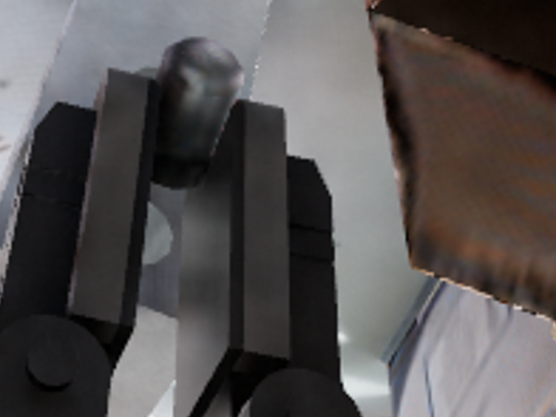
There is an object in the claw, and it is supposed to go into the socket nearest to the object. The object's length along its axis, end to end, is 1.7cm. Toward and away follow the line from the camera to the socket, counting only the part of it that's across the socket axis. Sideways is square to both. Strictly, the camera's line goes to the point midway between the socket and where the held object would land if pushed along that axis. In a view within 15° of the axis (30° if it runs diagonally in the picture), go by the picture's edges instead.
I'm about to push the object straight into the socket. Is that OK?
Not yet. Tilt the object's back end 7° to the right and 2° nearer to the camera, pivoting on its leading end. Move the object 3 mm further from the camera. Then push it straight in.
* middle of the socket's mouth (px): (129, 227)
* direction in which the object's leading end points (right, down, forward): [-0.24, 0.76, 0.60]
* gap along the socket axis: 17 mm
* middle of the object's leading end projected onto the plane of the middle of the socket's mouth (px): (123, 241)
